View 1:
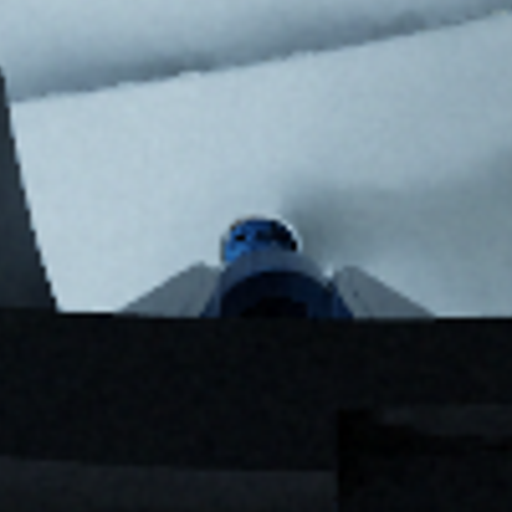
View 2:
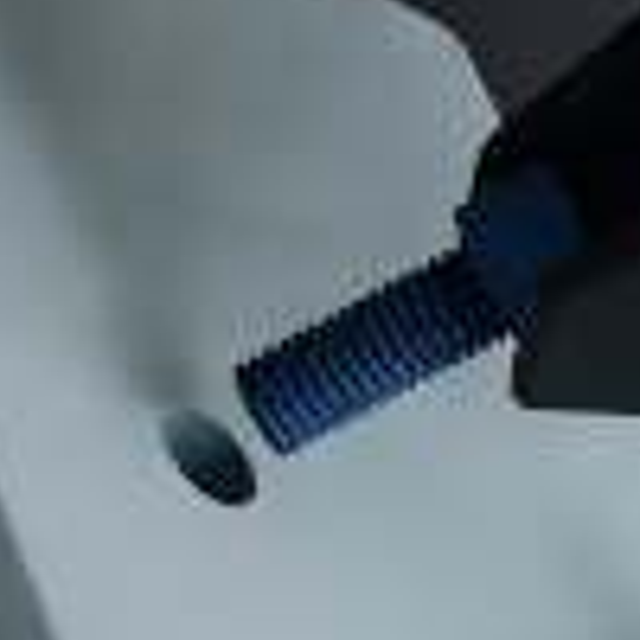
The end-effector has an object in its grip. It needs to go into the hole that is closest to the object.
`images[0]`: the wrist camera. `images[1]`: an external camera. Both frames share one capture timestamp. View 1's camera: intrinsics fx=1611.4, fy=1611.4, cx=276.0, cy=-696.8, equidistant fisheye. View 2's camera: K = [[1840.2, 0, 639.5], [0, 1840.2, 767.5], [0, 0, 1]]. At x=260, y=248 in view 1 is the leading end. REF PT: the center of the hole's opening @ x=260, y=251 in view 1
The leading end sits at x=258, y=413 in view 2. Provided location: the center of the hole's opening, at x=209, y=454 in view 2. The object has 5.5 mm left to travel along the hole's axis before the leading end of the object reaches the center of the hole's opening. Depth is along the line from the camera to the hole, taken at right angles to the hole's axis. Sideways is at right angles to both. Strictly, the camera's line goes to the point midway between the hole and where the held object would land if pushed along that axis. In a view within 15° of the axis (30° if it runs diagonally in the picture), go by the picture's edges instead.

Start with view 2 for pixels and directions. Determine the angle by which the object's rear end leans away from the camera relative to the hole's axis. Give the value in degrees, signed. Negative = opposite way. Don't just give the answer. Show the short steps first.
If it were straight, the object would be seen about 60° from end-on
It's seen about 79° from end-on
Its rear end leans 79 - 60 = 19° away from the camera, so its leading end points toward the camera
Answer: 19

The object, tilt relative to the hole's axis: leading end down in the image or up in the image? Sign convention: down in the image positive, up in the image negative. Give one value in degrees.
-11
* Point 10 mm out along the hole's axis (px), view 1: x=258, y=244
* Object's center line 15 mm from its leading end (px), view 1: x=268, y=288
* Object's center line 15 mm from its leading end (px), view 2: x=433, y=318
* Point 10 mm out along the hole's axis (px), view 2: x=298, y=380
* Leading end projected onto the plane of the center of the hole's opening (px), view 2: x=210, y=452
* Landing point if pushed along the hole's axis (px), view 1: x=261, y=252

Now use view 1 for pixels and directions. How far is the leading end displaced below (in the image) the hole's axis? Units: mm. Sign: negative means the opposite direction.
0.2

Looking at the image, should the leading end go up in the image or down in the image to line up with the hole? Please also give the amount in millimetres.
0.2 mm up
